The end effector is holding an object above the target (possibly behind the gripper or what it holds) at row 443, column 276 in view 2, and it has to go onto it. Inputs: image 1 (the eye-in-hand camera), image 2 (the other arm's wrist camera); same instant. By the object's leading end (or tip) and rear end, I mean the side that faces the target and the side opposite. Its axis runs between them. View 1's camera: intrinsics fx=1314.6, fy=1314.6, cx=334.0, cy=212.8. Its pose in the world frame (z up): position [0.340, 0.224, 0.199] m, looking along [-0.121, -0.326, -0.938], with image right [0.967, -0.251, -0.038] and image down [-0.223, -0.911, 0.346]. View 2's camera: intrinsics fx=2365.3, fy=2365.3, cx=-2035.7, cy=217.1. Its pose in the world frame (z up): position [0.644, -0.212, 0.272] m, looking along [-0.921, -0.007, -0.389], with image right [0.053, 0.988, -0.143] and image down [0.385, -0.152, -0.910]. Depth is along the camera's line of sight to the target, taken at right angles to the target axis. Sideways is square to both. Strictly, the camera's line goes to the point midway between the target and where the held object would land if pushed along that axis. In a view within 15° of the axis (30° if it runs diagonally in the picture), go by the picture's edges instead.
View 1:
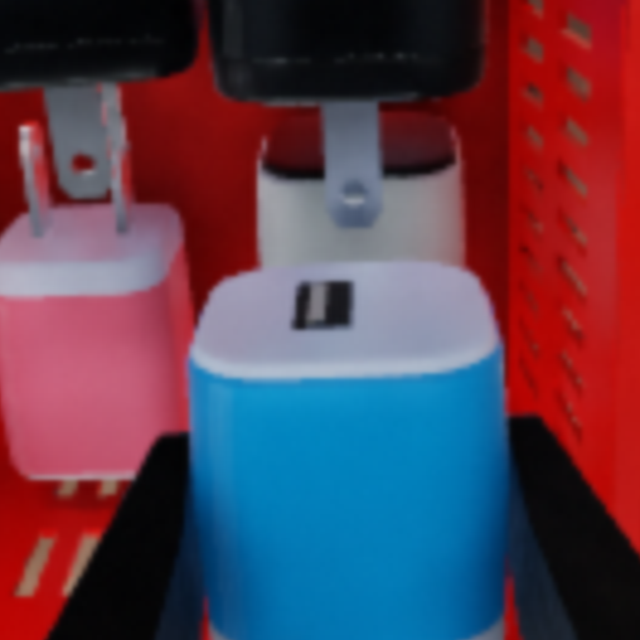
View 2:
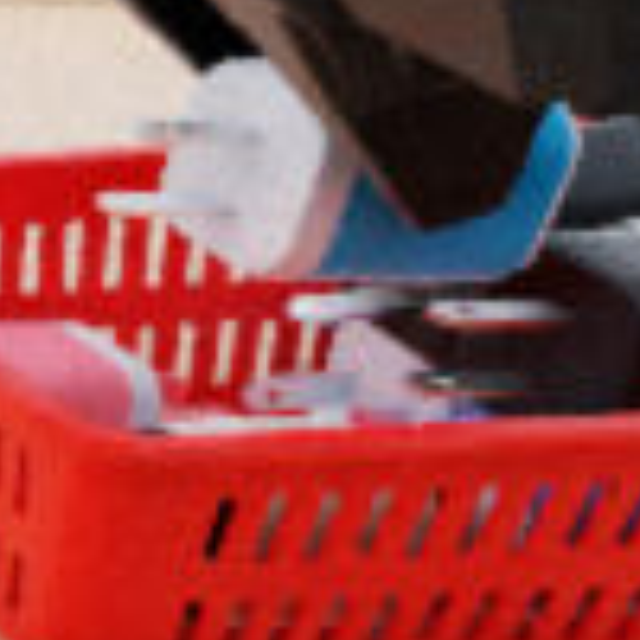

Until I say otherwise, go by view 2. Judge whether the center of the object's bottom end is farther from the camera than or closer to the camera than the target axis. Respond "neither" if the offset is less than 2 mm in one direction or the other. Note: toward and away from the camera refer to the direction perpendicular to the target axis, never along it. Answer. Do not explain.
neither

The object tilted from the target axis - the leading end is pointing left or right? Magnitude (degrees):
3.0° left
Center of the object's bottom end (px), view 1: x=352, y=396
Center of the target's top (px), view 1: x=361, y=283
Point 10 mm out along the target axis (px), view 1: x=359, y=313
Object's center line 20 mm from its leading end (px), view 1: x=351, y=483
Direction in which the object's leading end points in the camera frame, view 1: [0.02, -0.30, 0.95]
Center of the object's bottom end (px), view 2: x=327, y=258
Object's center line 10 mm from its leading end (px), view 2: x=347, y=201
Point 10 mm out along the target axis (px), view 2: x=291, y=389
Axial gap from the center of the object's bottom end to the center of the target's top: 3.3 cm
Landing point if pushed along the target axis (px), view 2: x=277, y=442
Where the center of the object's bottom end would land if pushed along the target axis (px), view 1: x=358, y=280
